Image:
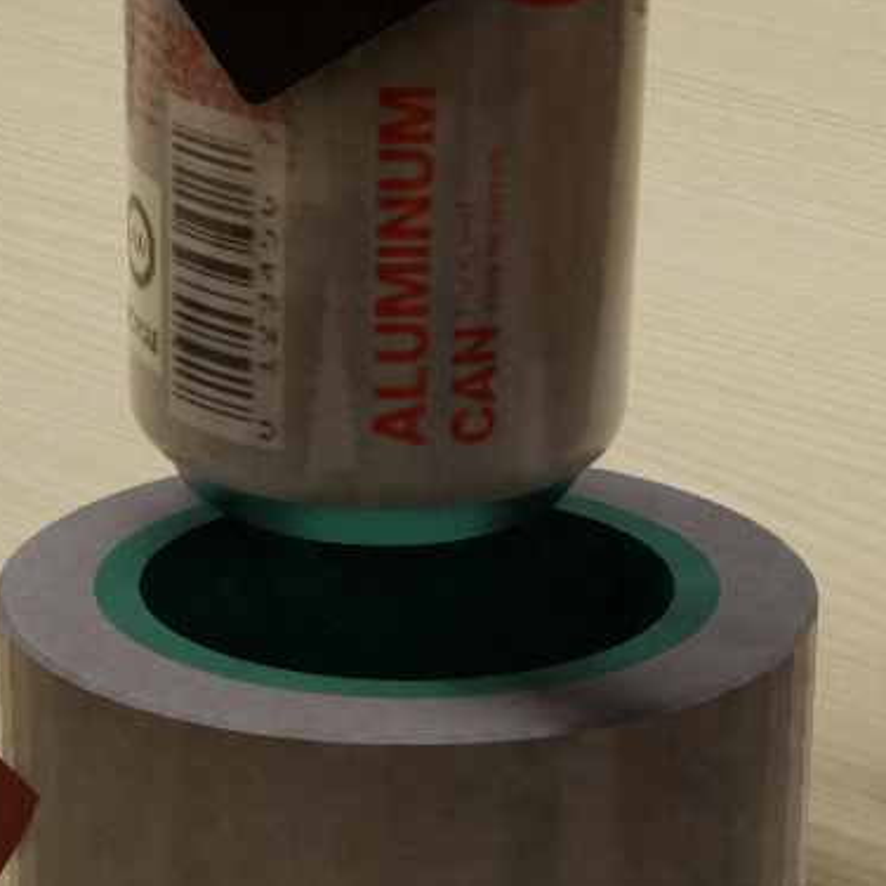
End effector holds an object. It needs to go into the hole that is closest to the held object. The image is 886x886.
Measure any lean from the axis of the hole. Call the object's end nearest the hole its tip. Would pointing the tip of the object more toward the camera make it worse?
No
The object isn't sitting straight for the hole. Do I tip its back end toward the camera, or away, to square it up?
Away
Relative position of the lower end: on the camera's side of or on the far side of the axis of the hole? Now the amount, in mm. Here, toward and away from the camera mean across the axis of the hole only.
far side, 16.9 mm
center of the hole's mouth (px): [407, 581]
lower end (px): [376, 467]
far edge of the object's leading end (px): [377, 390]
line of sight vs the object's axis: 67°
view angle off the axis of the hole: 69°
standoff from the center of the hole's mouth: 7.8 mm
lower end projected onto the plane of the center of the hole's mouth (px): [376, 530]
